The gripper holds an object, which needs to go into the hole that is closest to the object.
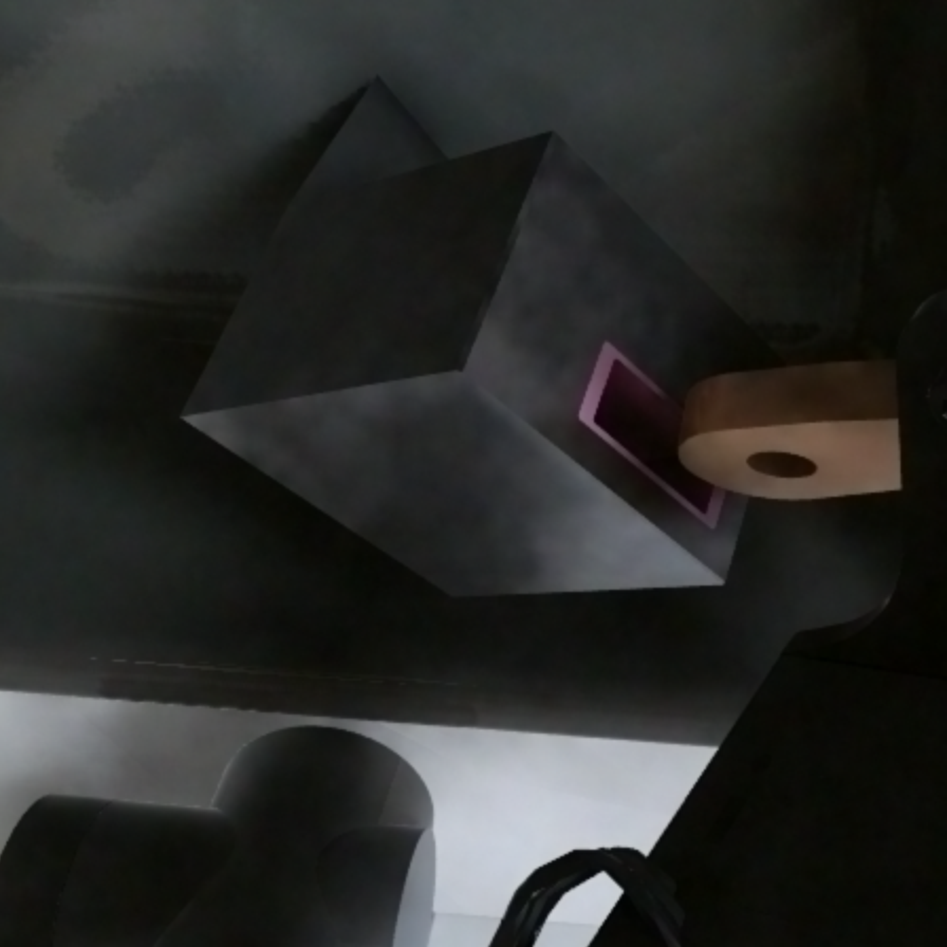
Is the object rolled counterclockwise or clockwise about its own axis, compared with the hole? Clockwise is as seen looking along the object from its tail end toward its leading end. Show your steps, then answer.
Across its leading end, its midline runs from [692, 474] to [702, 418]
Matched to the hole, that would run from [689, 473] to [704, 420]
So it's rolled about 8° counterclockwise
=> Counterclockwise

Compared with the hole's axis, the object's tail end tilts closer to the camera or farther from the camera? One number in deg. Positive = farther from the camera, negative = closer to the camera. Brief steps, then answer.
If it were straight, the object would be seen about 51° from end-on
It's seen about 55° from end-on
Its tail end leans 55 - 51 = 4° farther from the camera, so its leading end points closer to the camera
=> 4

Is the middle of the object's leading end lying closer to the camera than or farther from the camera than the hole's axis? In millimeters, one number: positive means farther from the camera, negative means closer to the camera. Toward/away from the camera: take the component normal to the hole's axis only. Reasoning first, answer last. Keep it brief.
Leading end at [697, 446], hole at [661, 438]
Gap along the axis ≈ 1.7 mm
Pushed straight in, it lands at [686, 447]
Its miss has a component of 24.3 px farther from the camera
Scale that way ≈ 4.99 px/mm
Offset = 24.3 / 4.99 = 4.9 mm
=> 4.9
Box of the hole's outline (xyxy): [592, 356, 723, 515]
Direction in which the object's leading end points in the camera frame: [-0.84, 0.13, 0.52]
